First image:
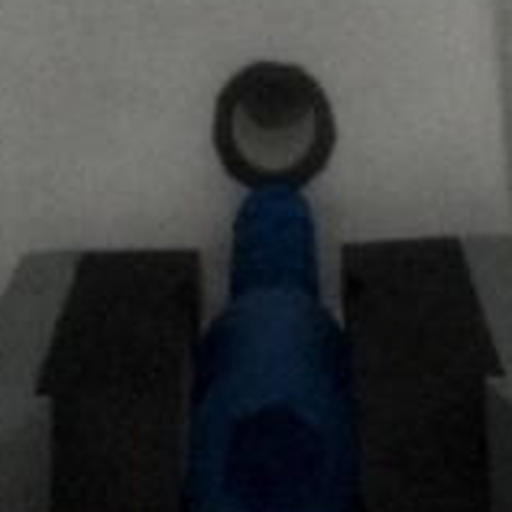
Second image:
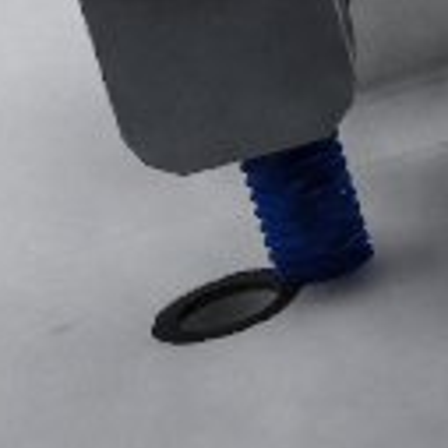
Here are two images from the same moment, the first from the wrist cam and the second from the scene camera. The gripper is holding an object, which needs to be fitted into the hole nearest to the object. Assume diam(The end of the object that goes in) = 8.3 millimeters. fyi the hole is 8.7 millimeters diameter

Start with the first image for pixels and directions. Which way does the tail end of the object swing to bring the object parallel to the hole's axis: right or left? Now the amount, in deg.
1° left
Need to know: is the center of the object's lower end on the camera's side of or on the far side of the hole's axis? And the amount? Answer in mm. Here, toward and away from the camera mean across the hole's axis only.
8.5 mm to the far side
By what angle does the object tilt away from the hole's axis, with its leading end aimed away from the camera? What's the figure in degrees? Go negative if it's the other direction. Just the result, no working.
0
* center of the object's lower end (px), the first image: [274, 225]
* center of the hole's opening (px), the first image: [273, 127]
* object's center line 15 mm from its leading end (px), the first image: [273, 329]
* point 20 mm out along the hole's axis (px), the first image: [267, 240]
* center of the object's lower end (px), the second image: [324, 264]
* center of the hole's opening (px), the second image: [227, 305]
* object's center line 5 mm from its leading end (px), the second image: [305, 208]
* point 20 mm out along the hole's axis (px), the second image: [148, 78]
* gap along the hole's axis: 1.1 mm
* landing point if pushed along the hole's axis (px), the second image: [328, 276]
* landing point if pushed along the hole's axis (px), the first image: [274, 220]
